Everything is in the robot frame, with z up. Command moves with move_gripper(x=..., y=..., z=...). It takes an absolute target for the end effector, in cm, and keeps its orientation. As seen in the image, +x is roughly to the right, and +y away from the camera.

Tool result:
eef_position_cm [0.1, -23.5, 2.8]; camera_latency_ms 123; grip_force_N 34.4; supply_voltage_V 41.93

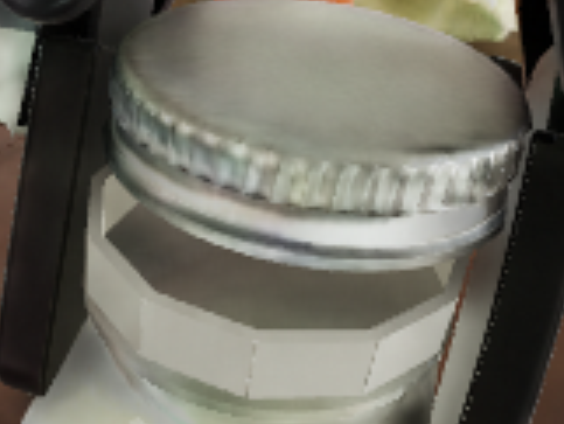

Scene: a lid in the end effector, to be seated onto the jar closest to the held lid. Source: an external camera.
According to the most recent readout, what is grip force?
34.4 N
